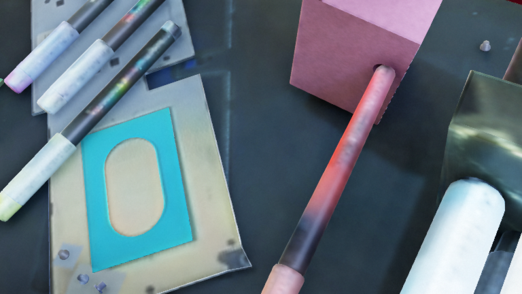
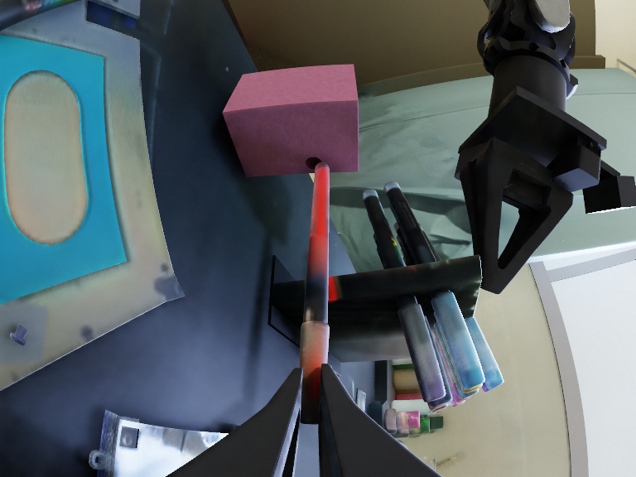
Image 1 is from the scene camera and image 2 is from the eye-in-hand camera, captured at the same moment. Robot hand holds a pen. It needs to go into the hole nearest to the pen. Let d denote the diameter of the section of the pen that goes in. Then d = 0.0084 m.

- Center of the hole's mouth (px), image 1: (383, 71)
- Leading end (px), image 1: (387, 69)
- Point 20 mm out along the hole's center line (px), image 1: (364, 110)
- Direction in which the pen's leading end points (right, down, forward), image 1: [0.45, -0.81, 0.37]
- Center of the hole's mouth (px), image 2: (313, 163)
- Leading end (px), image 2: (322, 166)
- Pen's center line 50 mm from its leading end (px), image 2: (318, 241)
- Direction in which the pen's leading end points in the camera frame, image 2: [0.04, -0.84, 0.54]
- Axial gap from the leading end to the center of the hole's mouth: 1.5 mm
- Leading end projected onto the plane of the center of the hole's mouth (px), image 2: (322, 164)
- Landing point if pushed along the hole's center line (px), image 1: (388, 66)
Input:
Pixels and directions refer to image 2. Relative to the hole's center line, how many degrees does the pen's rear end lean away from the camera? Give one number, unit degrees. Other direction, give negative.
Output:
+1
